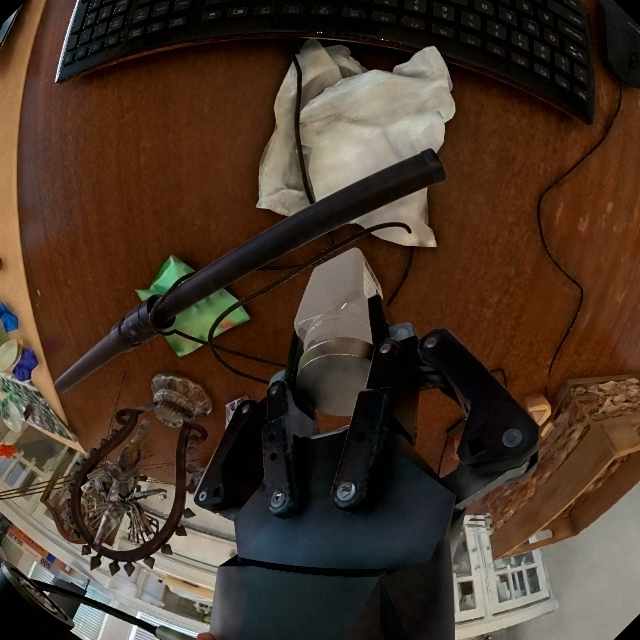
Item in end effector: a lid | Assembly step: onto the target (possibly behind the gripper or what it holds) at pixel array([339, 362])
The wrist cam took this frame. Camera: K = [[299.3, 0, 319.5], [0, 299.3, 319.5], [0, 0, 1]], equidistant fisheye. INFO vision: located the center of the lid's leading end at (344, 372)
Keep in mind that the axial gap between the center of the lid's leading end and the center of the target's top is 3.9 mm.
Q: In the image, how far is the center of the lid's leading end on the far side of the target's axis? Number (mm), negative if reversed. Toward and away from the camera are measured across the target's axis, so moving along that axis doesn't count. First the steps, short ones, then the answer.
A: Leading end at (344, 372), target at (339, 362)
Gap along the axis ≈ 3.9 mm
Pushed straight on, it lands at (344, 367)
Its miss has a component of 4.5 px away from the camera
Scale that way ≈ 1.59 px/mm
Offset = 4.5 / 1.59 = 2.8 mm
Answer: 2.8

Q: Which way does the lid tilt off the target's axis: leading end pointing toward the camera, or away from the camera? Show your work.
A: If it were straight, the lid would be seen about 40° from end-on
It's seen about 46° from end-on
Its back end leans 46 - 40 = 6° away from the camera, so its leading end points toward the camera
Answer: toward

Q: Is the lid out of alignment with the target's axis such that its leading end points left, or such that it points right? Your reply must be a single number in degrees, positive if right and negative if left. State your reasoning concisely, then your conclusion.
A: Leading end at (344, 372)
10 mm back along its center line: (343, 388)
If it were straight, that would be at (343, 386)
The difference has a component of 0.5 px left
At about 2.19 px/mm, that's 0.5 / 2.19 = 0.2 mm
Its back end leans asin(0.2 / 10) = 1° that way, so its leading end points right
Answer: 1
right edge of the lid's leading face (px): (390, 375)
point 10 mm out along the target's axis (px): (338, 376)
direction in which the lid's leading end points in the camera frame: [0.11, -0.59, 0.80]
